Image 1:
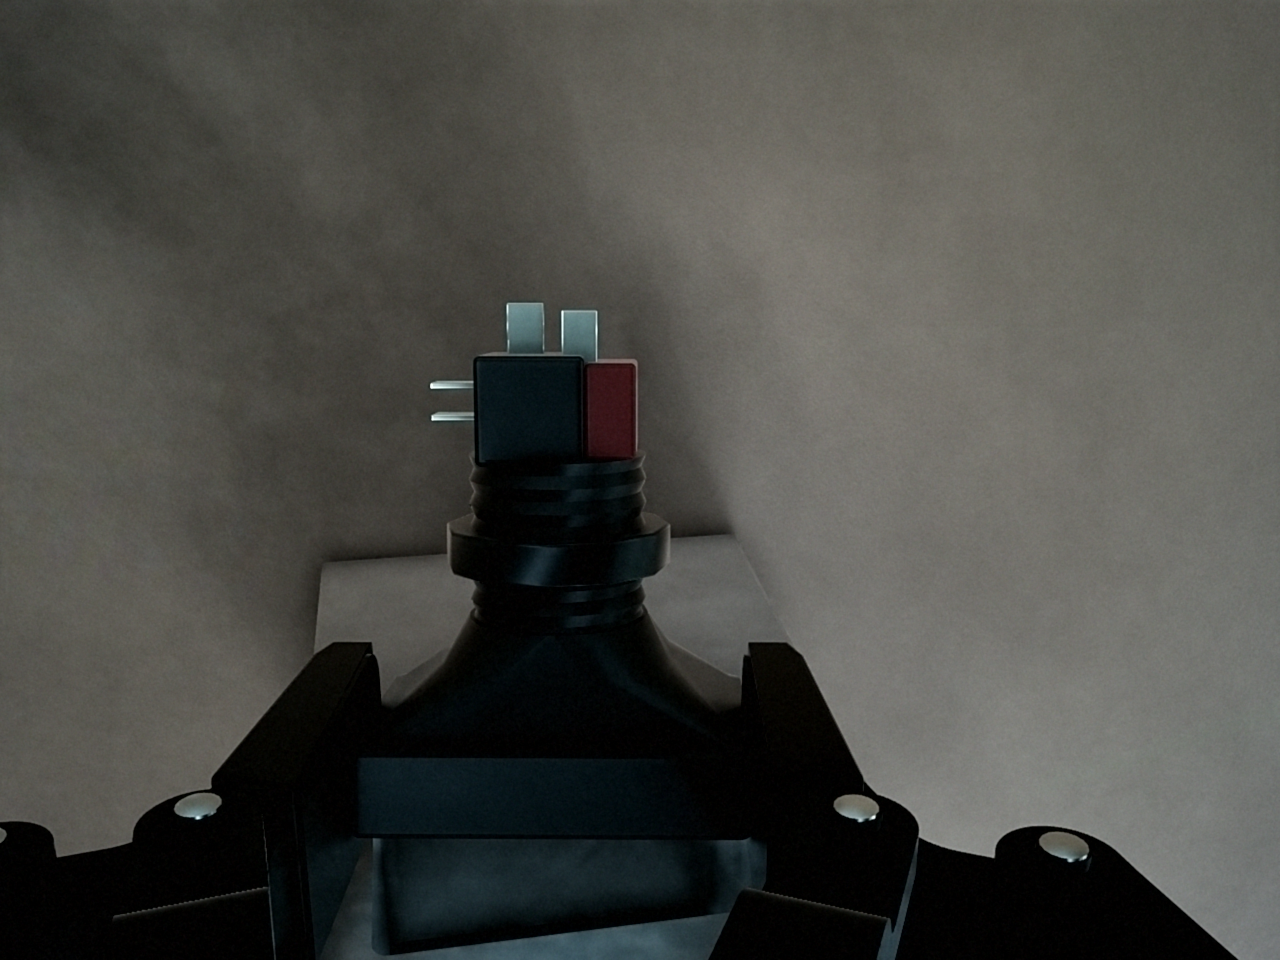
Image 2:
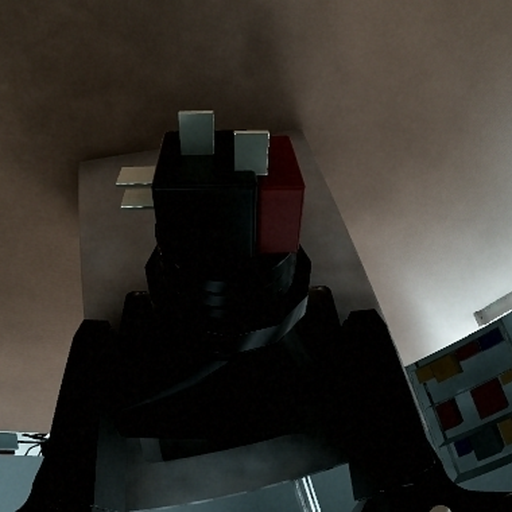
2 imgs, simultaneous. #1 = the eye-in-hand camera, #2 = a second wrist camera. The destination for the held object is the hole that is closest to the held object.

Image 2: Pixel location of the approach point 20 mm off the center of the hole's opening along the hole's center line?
(233, 359)

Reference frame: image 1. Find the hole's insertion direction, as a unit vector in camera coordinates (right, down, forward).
[-0.02, 0.90, 0.44]

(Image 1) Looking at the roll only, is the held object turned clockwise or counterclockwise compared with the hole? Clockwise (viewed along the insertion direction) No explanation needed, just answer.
Clockwise

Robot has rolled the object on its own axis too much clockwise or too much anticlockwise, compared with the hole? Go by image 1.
clockwise

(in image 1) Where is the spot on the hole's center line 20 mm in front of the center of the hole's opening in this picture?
(561, 716)

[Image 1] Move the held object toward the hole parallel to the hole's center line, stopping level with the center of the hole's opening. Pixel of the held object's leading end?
(561, 835)

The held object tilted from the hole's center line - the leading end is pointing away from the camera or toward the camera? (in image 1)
Toward

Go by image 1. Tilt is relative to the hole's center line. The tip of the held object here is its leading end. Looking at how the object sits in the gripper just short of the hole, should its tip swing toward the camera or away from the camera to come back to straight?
Its tip should swing 18° away from the camera.

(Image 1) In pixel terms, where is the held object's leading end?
(560, 786)

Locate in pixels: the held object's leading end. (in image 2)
(231, 373)

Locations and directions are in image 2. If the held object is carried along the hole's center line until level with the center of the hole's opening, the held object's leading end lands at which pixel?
(230, 380)

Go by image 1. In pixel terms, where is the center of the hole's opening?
(562, 833)

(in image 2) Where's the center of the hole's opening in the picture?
(231, 378)

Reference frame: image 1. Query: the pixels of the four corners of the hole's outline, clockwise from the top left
(374, 769), (712, 736), (776, 906), (371, 957)

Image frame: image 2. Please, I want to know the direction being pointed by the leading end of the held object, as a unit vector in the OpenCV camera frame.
[-0.03, 0.83, 0.56]

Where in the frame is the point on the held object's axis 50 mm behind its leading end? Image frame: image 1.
(557, 418)

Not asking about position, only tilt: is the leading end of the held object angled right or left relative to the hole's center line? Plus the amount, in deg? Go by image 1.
0°

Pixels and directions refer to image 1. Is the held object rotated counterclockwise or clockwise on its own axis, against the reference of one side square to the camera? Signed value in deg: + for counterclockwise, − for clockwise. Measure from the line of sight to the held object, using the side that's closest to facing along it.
-5

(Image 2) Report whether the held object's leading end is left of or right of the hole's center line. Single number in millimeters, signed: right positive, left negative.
-0.1
